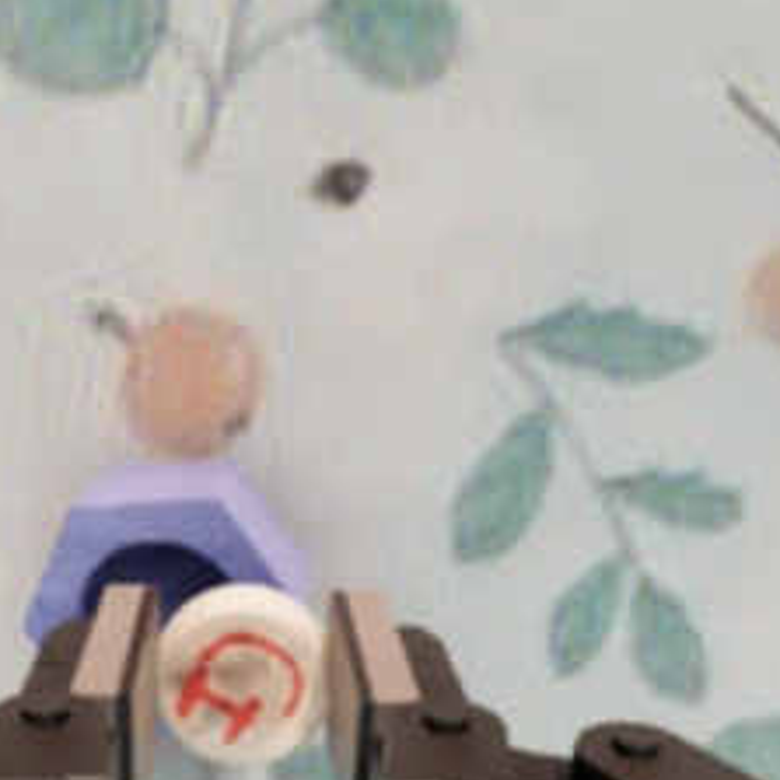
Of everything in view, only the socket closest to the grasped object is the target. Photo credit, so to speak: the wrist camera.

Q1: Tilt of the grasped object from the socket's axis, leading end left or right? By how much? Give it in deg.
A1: 4.4° left
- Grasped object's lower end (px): (243, 660)
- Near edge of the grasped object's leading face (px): (270, 584)
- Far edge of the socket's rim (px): (136, 695)
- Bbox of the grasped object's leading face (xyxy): [159, 581, 328, 735]
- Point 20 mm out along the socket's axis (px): (135, 677)
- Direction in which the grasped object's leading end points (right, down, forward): [-0.03, -0.24, 0.97]
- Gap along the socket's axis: 1.2 cm
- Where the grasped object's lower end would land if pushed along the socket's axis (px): (251, 627)
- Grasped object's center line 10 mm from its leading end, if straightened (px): (236, 691)
